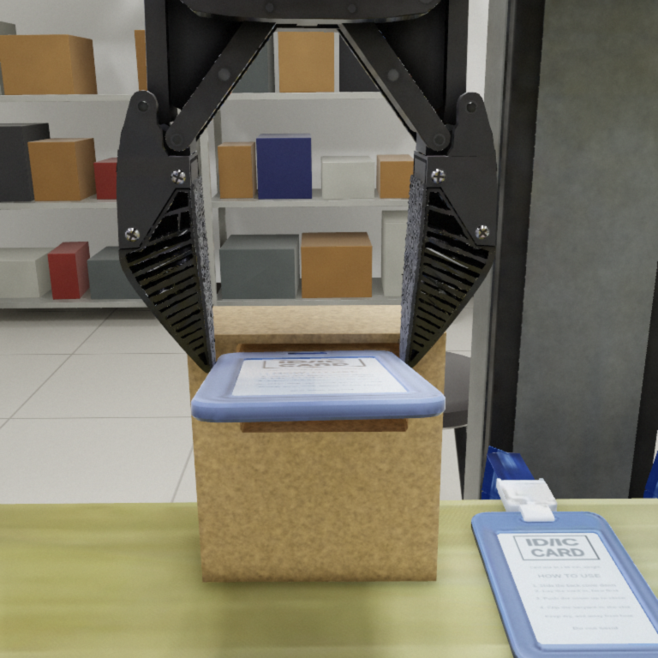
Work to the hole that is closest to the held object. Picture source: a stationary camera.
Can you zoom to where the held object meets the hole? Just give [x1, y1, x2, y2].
[120, 270, 490, 640]
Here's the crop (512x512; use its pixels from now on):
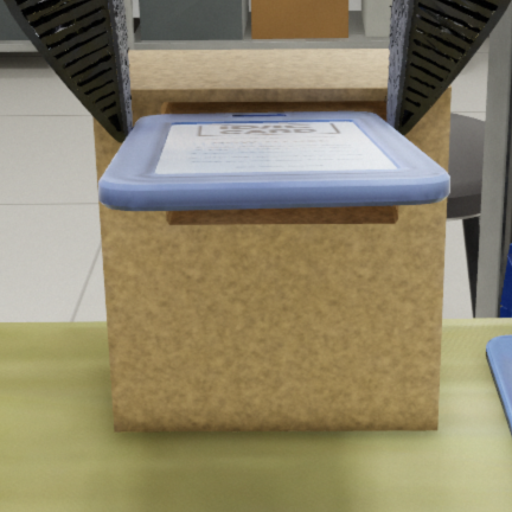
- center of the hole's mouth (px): (281, 113)
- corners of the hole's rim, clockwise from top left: (160, 102), (401, 100), (400, 124), (161, 126)
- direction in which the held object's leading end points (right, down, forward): [-0.06, -0.09, 0.99]
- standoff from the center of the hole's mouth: 5.8 mm
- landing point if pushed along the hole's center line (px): (258, 114)
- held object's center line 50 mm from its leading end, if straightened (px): (251, 188)
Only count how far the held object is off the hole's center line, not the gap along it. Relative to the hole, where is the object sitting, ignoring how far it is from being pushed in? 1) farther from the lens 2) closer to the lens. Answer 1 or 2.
1
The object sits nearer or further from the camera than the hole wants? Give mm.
Further, 0.7 mm.
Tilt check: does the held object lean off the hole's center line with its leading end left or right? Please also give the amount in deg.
left, 3°
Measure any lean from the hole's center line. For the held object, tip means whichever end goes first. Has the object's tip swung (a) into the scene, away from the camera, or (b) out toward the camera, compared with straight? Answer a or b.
a
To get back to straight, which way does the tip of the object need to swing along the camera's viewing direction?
Toward the camera
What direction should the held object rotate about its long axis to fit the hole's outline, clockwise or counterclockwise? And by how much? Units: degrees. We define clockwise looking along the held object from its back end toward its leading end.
0°
